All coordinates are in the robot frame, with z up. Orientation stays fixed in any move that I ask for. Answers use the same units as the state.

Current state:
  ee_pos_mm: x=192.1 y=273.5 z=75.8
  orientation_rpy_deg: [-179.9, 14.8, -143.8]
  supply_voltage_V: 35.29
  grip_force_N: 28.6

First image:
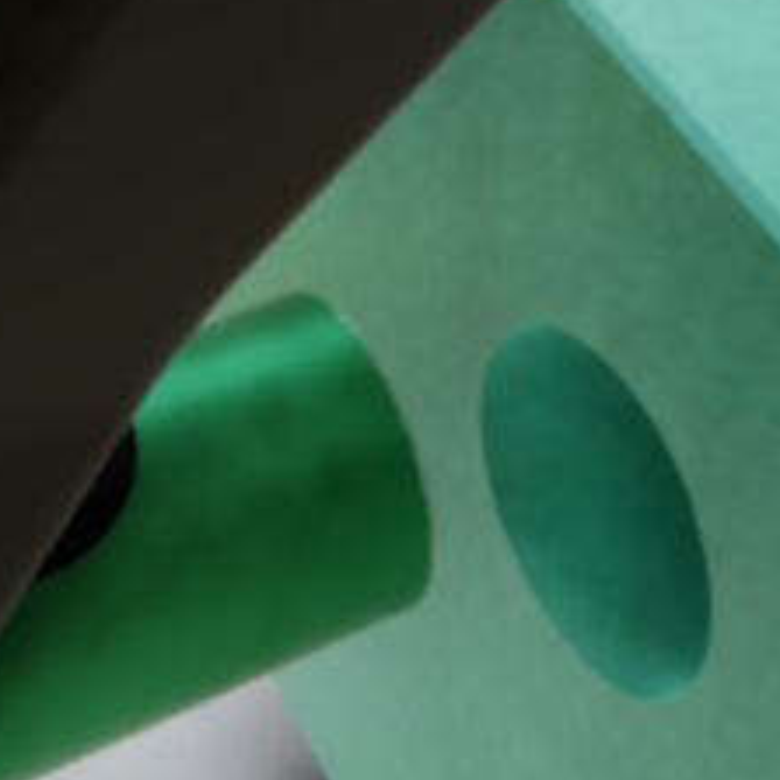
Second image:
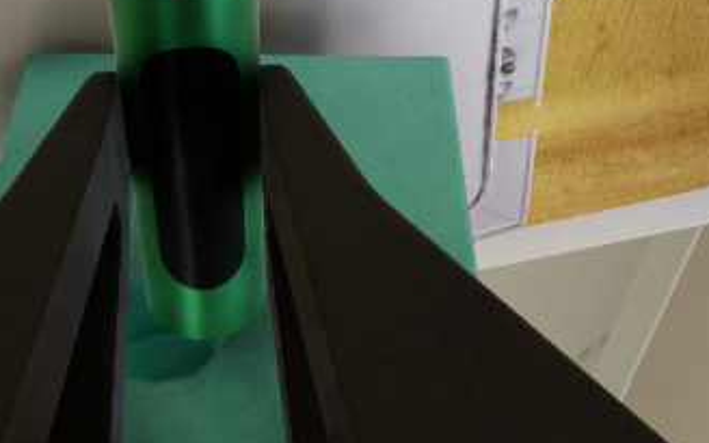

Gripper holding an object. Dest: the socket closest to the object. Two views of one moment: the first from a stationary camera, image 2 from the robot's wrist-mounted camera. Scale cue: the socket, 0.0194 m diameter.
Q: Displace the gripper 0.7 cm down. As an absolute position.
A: x=192.1 y=273.5 z=68.8
